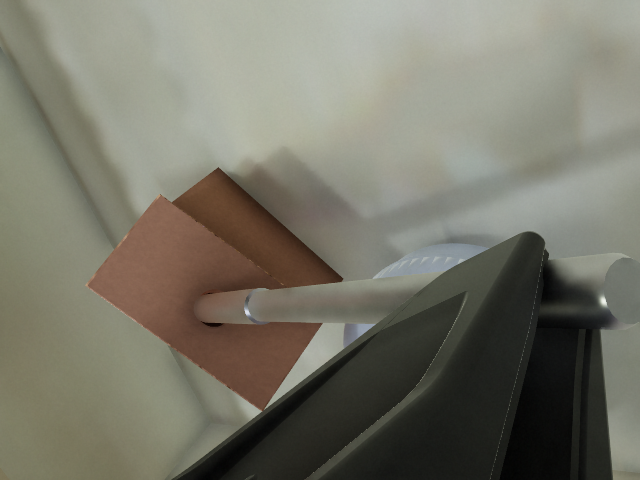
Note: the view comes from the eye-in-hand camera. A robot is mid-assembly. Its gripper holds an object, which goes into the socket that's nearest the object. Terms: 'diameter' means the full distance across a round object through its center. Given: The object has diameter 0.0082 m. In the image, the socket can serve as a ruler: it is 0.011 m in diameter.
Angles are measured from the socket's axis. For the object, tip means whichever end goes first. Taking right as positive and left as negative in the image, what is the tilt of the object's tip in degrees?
-11°
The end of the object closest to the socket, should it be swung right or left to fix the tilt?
It should be swung right.
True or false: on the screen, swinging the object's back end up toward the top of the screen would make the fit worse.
False
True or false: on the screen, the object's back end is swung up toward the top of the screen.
False
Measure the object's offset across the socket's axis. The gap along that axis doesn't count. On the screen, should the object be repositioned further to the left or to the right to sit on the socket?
It should be repositioned further to the right.
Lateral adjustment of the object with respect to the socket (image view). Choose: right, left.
Right
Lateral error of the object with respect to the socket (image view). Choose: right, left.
Left
